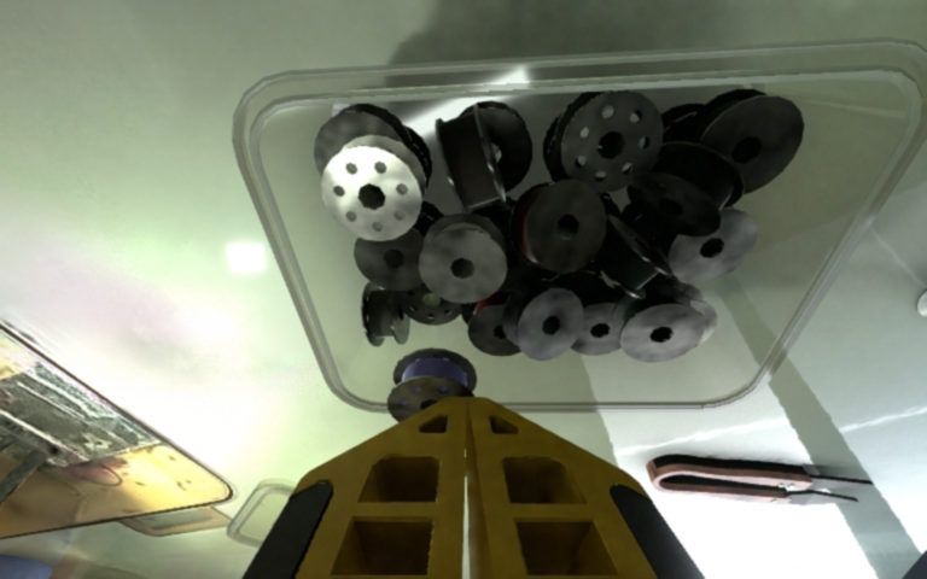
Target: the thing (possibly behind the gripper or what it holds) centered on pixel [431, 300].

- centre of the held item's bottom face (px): [435, 377]
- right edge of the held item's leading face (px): [476, 382]
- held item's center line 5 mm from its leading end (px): [433, 394]
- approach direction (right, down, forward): [0.03, -0.59, 0.80]
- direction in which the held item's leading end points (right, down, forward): [0.02, -0.59, 0.80]
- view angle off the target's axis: 39 deg
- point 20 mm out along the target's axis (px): [424, 346]
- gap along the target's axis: 29.9 mm
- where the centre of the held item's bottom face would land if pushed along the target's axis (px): [444, 303]
